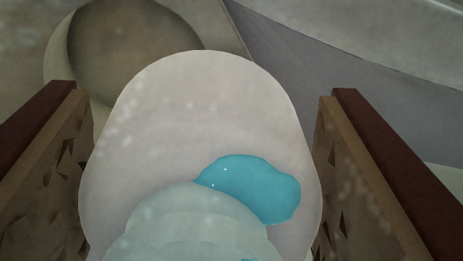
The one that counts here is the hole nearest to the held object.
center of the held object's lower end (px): [204, 142]
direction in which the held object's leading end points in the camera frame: [-0.03, -0.42, 0.91]
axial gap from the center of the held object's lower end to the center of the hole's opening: 29 mm
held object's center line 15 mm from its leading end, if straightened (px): [209, 191]
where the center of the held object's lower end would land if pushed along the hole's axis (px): [198, 84]
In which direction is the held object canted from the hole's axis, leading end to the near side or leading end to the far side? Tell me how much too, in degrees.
near side, 0.9°
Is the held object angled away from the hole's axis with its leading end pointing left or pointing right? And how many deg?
right, 3.7°
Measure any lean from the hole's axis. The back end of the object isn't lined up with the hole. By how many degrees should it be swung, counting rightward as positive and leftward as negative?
+3.7°
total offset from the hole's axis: 15 mm
